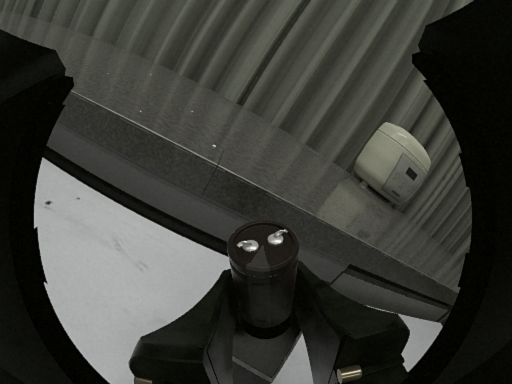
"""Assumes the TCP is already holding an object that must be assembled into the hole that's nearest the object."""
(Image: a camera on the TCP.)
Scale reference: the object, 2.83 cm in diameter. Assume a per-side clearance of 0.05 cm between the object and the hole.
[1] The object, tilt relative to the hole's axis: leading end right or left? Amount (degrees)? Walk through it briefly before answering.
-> Leading end at (265, 305)
50 mm back along its center line: (262, 240)
If it were straight, that would be at (262, 251)
The difference has a component of 1.7 px right
At about 2.66 px/mm, that's 1.7 / 2.66 = 0.6 mm
Its back end leans asin(0.6 / 50) = 1° that way, so its leading end points left
=> left, 1°
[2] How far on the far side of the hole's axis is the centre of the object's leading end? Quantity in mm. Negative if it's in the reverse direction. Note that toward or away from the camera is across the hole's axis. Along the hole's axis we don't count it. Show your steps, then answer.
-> Leading end at (265, 305), hole at (265, 313)
Gap along the axis ≈ 2.5 mm
Pushed straight in, it lands at (265, 307)
Its miss has a component of 6.5 px farther from the camera
Scale that way ≈ 1.64 px/mm
Offset = 6.5 / 1.64 = 4.0 mm
=> 4.0
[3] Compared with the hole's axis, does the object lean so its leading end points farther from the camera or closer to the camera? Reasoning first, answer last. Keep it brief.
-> Leading end at (265, 305)
50 mm back along its center line: (262, 240)
If it were straight, that would be at (262, 251)
The difference has a component of 11.8 px farther from the camera
At about 2.08 px/mm, that's 11.8 / 2.08 = 5.7 mm
Its back end leans asin(5.7 / 50) = 7° that way, so its leading end points closer to the camera
=> closer
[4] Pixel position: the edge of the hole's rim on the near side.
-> (267, 339)
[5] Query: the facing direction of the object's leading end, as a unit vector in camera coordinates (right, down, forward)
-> [0.05, 0.84, 0.53]
